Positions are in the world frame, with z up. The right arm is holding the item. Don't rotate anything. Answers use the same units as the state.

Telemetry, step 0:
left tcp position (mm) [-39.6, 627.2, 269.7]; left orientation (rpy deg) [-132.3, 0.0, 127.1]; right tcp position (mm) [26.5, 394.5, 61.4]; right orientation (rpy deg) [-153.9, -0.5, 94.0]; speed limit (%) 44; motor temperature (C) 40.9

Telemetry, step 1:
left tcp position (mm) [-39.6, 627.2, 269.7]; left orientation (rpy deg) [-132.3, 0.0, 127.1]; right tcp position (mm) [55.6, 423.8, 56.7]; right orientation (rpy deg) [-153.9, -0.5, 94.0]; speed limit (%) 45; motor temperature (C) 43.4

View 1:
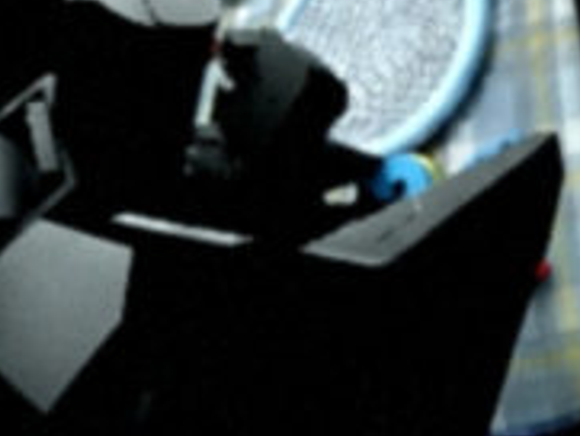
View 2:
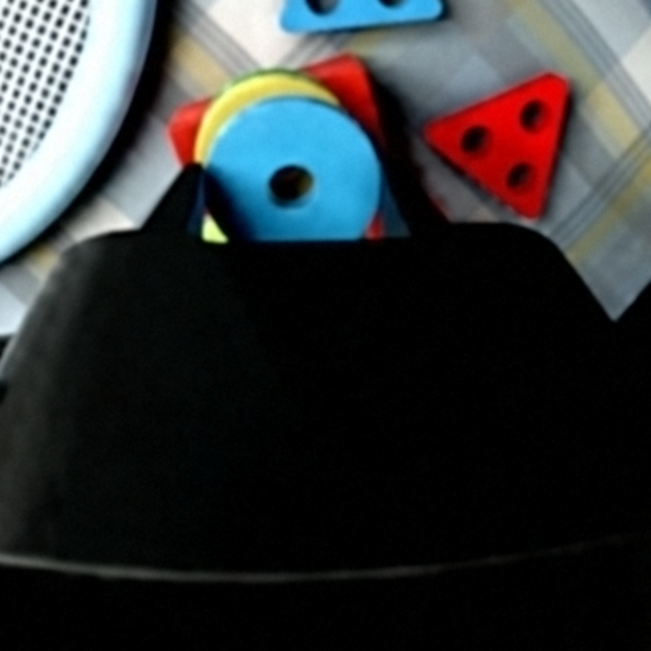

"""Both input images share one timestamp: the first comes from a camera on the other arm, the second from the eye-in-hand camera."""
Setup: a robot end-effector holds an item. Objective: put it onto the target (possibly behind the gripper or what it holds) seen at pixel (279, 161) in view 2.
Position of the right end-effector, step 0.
[26.5, 394.5, 61.4]

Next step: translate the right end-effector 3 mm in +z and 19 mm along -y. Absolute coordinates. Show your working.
Now at [55.6, 423.8, 56.7]
Move by [0.0, -19.0, 3.0]
x: 55.6 + 0.0 = 55.6
y: 423.8 - 19.0 = 404.8
z: 56.7 + 3.0 = 59.7
Answer: [55.6, 404.8, 59.7]
